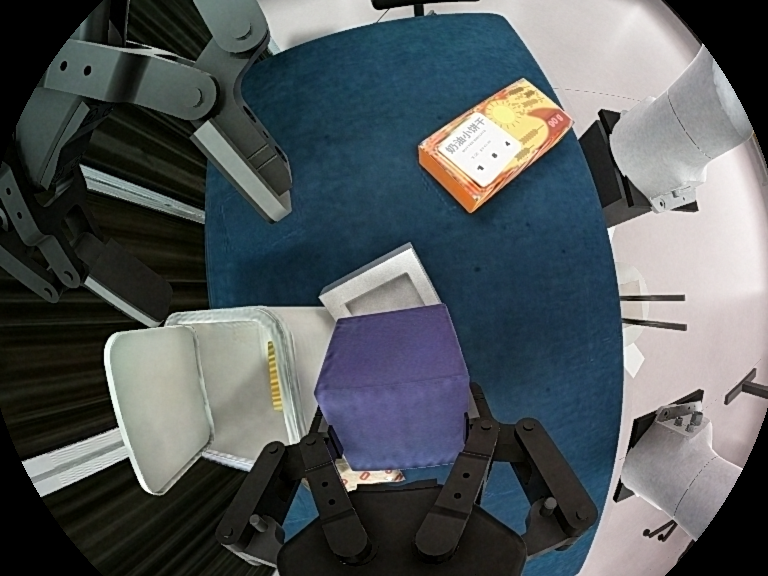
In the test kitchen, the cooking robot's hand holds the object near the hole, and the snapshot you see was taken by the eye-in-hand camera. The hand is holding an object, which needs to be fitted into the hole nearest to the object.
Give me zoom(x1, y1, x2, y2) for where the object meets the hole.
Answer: zoom(260, 200, 550, 490)
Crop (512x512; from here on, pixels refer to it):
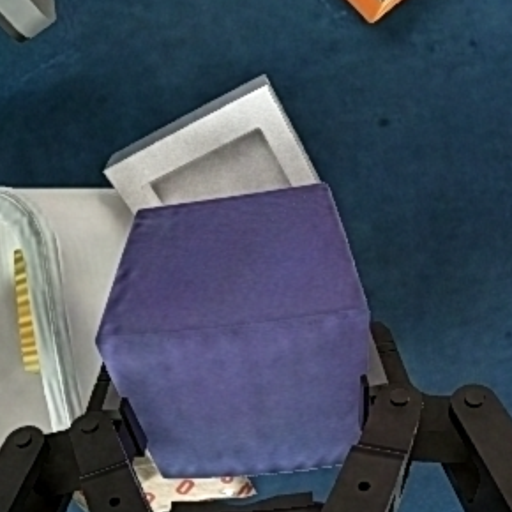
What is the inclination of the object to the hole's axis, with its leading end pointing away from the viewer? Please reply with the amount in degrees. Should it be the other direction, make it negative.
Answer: -1
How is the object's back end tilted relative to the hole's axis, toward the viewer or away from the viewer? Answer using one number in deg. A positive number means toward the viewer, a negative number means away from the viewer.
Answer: -1
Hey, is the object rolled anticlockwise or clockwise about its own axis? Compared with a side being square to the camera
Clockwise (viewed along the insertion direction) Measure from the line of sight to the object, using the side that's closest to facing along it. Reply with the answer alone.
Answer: Anticlockwise
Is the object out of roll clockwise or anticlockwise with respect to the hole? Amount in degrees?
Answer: Clockwise, 19°
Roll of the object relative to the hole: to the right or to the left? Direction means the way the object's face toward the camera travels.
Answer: Right
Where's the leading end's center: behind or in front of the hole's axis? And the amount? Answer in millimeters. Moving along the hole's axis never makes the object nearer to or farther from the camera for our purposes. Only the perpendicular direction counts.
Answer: In front, 14.5 mm
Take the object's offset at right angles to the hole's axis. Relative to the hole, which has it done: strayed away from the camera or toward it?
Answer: toward
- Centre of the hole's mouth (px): [231, 212]
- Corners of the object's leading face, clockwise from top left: [137, 206], [327, 180], [336, 326], [179, 344]
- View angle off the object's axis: 38°
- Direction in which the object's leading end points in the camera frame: [0.03, -0.40, 0.92]
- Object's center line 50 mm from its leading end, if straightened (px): [249, 367]
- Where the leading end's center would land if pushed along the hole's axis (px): [242, 188]
